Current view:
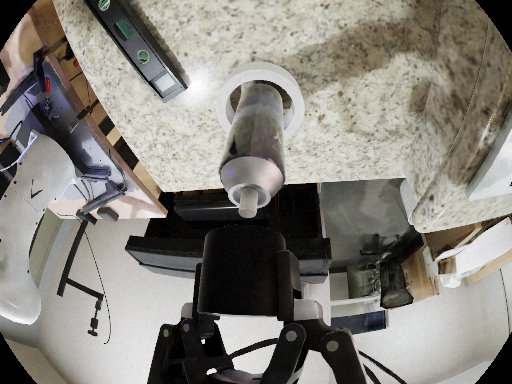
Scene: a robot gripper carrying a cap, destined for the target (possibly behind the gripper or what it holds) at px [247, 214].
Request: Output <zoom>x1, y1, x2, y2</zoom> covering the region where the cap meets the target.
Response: <zoom>130, 140, 280, 290</zoom>
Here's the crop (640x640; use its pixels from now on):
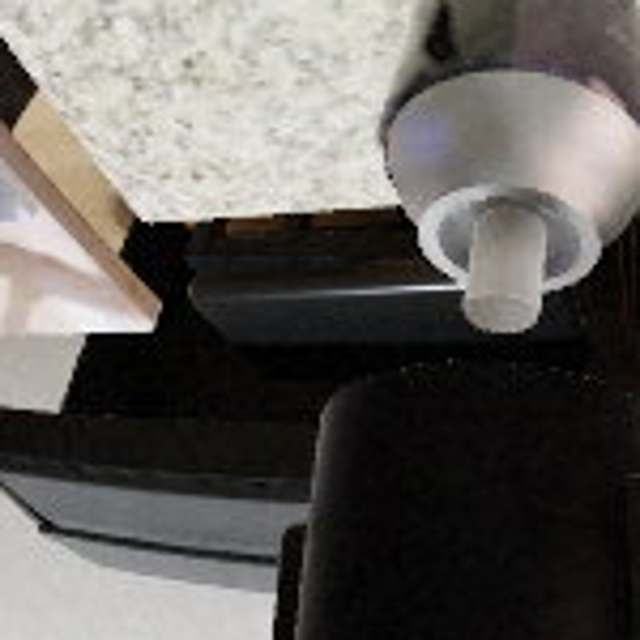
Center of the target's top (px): (500, 316)
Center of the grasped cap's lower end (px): (491, 438)
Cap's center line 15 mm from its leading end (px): (487, 533)
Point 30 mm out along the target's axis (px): (479, 500)
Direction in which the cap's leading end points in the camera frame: [0.01, -0.80, 0.60]
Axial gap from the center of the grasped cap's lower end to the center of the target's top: 17.7 mm
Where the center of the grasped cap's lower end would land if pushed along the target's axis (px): (502, 337)
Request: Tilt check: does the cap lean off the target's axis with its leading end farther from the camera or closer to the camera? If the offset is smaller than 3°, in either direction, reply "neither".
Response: neither
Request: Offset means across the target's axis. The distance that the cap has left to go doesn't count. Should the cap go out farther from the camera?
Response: No
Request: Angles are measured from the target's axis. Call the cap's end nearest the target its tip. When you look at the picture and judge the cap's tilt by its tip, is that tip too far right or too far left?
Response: The tip is too far left.
